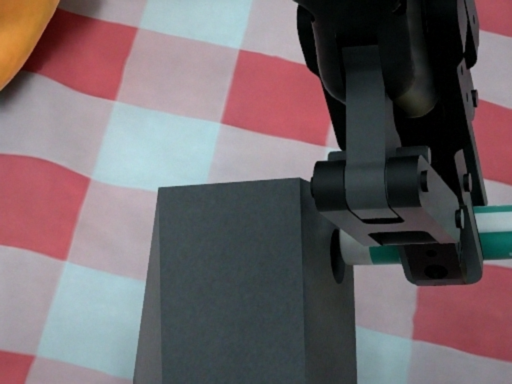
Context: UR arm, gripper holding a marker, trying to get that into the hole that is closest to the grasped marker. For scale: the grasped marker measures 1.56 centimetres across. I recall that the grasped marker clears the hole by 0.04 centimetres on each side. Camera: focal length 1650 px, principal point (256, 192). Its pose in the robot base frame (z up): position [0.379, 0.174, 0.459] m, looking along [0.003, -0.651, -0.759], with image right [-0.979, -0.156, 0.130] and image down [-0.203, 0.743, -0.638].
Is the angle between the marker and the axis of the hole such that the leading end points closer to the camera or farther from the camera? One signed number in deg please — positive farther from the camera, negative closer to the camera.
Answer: -2

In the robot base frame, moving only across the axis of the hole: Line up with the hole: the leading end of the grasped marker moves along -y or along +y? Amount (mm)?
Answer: +y, 3.3 mm

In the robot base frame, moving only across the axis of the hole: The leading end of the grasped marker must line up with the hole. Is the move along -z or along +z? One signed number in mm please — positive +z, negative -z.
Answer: -3.0

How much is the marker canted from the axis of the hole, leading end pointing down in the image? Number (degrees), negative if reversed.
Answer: -1

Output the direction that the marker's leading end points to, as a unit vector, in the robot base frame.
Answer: [0.93, 0.01, -0.37]

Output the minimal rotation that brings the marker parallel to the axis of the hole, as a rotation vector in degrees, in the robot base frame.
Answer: [0, 2, -1]
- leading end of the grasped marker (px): (344, 240)
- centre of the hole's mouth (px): (337, 256)
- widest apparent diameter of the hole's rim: 56 px
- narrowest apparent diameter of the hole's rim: 14 px
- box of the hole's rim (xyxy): [330, 228, 345, 284]
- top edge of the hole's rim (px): (336, 228)
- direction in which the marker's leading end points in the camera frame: [-0.96, 0.06, 0.28]
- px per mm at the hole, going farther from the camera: 0.9
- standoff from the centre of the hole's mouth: 2.2 mm
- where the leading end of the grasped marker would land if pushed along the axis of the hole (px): (336, 240)
